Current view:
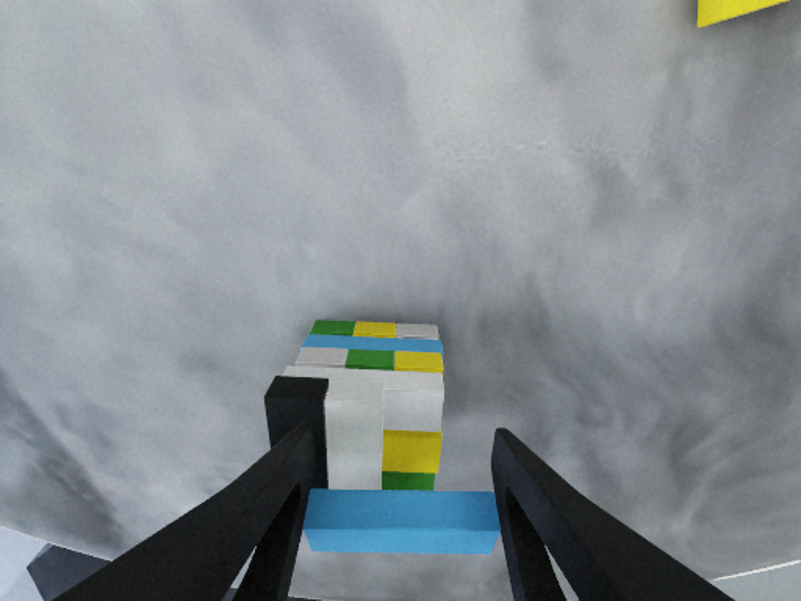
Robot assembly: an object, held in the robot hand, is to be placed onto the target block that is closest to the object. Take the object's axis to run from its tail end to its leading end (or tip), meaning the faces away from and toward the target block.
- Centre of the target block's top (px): (411, 455)
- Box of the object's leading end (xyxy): [309, 487, 494, 516]
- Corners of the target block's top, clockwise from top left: (381, 435), (442, 437), (439, 474), (381, 472)
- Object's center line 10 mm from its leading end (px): (401, 541)
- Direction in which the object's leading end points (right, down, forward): [0.01, -0.61, 0.79]
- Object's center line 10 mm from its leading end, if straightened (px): (401, 536)
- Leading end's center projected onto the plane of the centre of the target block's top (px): (402, 455)
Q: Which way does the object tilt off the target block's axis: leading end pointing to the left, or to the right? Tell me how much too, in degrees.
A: 0.5 deg left
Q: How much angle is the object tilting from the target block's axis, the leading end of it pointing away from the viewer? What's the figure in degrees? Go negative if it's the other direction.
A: -13.4
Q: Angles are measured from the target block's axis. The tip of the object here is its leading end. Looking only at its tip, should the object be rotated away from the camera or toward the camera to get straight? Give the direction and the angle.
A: Away from the camera, 13.4°
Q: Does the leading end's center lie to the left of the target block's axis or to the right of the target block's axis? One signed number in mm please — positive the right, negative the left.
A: -3
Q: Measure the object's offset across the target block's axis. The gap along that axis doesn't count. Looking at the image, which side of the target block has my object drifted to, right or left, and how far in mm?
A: Left, 3 mm
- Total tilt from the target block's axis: 13.4 deg
